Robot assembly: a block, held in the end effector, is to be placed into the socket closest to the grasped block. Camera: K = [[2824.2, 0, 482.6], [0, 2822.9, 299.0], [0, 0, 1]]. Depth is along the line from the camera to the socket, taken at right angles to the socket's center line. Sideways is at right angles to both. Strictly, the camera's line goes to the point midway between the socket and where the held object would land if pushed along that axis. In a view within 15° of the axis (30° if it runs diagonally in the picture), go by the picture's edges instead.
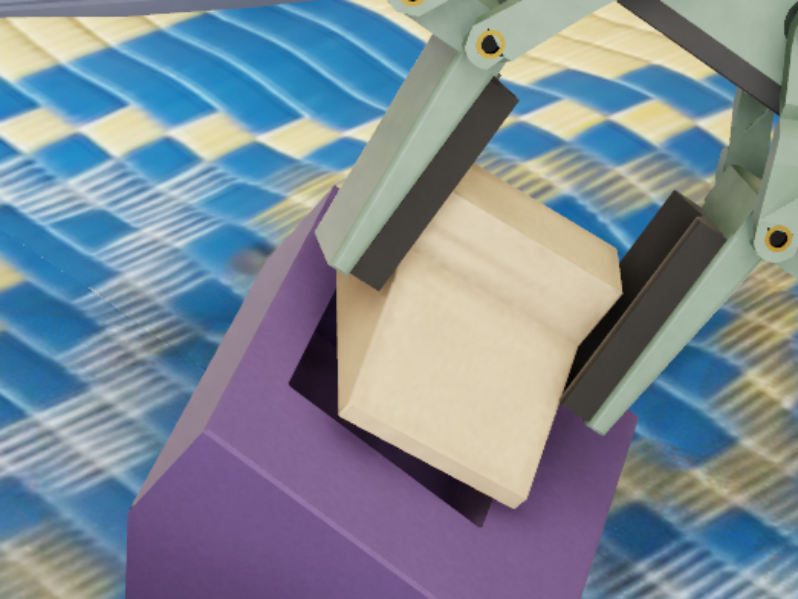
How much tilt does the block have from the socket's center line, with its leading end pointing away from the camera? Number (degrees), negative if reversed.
-3.4

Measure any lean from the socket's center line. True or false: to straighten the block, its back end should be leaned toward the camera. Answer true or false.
true

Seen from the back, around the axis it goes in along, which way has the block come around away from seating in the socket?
Counterclockwise

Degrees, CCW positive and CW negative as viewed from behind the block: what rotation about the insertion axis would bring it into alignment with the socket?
-18.6°

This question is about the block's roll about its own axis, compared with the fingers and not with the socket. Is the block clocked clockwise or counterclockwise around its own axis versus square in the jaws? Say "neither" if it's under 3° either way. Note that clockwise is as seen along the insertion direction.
Counterclockwise

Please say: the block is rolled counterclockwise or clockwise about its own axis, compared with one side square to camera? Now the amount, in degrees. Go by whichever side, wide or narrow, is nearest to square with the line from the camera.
Counterclockwise, 33.3°

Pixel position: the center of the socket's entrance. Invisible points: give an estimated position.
(415,388)

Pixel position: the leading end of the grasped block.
(424,382)

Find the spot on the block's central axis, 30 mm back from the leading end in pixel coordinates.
(514,301)

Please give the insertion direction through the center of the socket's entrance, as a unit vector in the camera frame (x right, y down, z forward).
[-0.58, 0.59, 0.56]

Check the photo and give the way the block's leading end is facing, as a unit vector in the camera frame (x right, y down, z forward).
[-0.64, 0.58, 0.50]

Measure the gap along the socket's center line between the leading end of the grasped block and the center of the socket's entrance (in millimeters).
2.8 mm

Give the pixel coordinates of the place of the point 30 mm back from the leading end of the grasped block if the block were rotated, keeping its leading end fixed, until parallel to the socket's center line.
(506,298)

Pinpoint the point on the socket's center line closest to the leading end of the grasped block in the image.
(422,380)

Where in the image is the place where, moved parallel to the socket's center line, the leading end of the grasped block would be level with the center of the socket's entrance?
(416,389)
